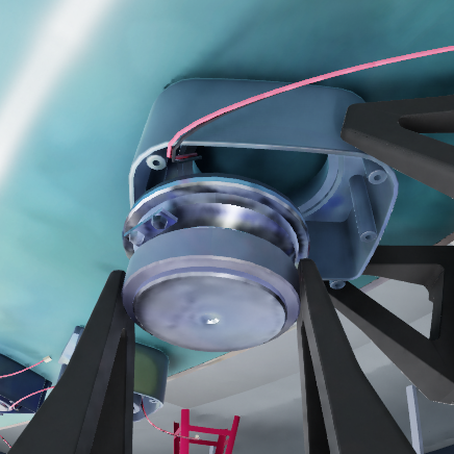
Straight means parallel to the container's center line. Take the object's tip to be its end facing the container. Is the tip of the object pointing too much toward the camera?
No
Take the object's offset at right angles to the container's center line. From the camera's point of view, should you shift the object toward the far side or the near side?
The far side
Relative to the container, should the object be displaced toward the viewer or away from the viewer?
Away from the viewer
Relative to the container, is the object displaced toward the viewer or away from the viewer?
Toward the viewer
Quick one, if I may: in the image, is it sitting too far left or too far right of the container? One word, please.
left
